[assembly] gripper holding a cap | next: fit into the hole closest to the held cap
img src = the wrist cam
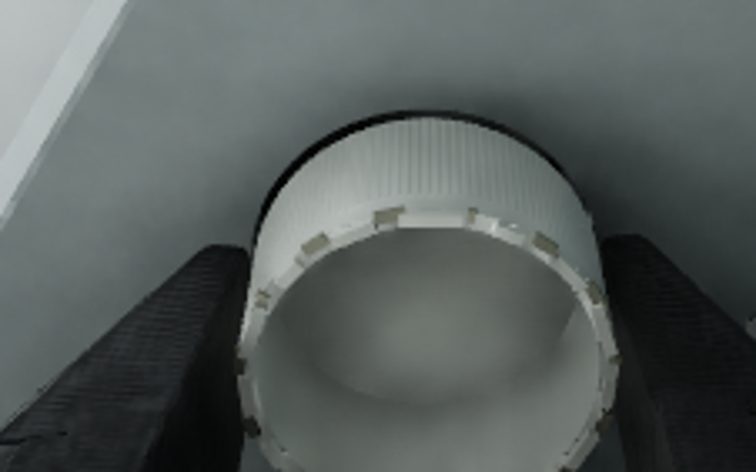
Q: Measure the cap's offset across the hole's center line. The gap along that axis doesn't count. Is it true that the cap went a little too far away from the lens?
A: No
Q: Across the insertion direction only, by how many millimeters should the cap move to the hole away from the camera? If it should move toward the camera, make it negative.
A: +1.6 mm
